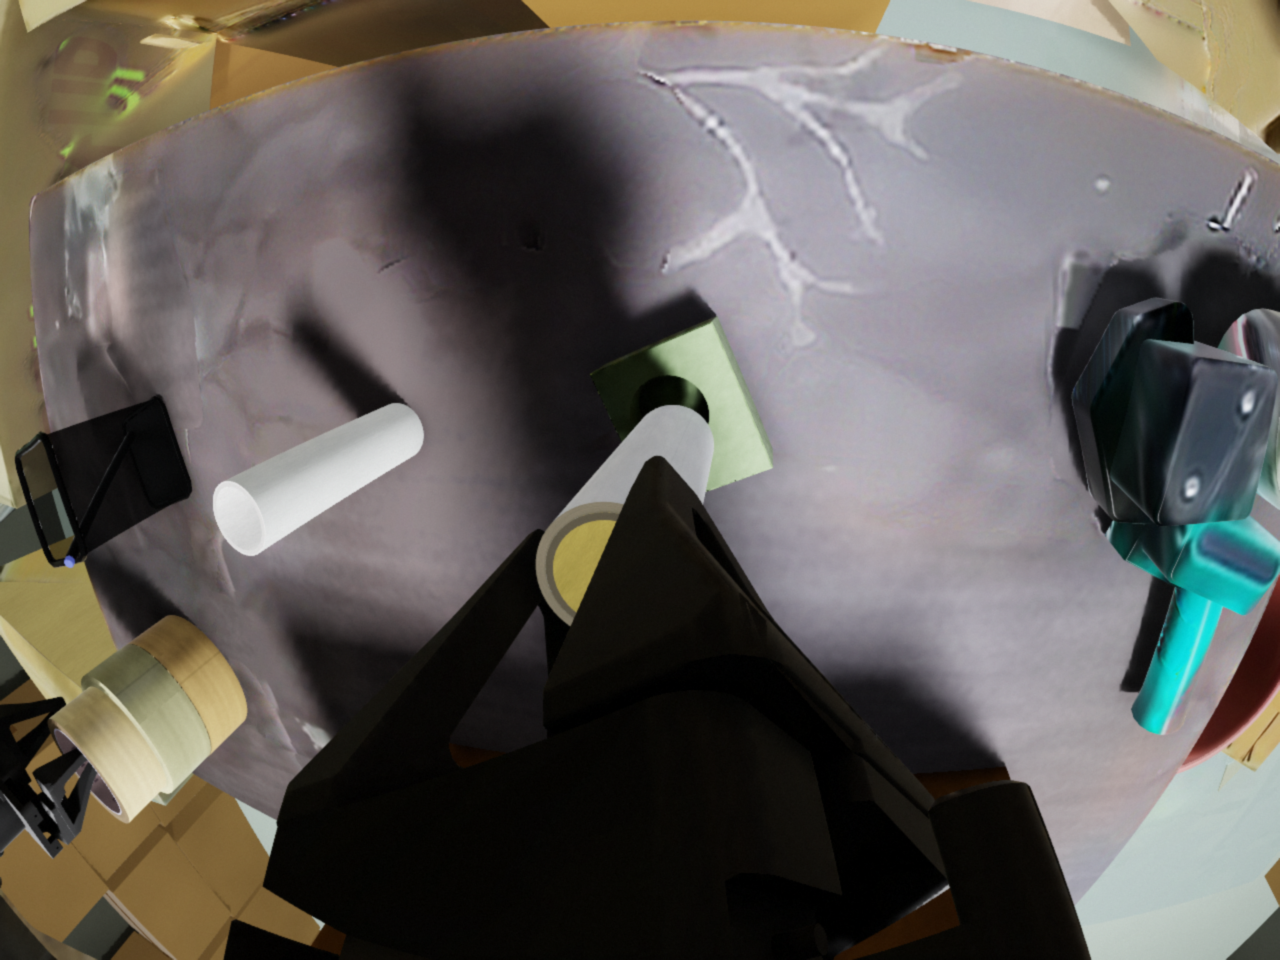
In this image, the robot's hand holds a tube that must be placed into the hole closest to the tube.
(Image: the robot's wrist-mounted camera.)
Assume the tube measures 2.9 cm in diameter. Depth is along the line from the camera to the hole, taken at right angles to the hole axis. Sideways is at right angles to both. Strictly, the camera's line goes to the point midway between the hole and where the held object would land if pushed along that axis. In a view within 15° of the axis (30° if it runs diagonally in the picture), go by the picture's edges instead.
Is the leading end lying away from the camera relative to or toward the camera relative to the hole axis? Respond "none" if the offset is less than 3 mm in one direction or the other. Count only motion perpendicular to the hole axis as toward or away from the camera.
Away
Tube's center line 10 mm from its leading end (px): [670, 451]
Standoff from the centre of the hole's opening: 10.6 mm
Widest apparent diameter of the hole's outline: 81 px
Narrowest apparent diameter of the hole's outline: 77 px
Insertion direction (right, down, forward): [0.20, -0.34, 0.92]
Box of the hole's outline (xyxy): [629, 375, 709, 453]
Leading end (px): [673, 444]

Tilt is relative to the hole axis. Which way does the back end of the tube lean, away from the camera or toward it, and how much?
Toward the camera, 4 degrees.

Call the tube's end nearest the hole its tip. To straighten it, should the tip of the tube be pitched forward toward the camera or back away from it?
The tip should be pitched forward toward the camera.
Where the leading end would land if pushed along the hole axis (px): [677, 436]

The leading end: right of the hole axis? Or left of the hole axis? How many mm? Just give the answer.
Right, 6.8 mm

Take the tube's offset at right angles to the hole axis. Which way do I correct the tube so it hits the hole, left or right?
left
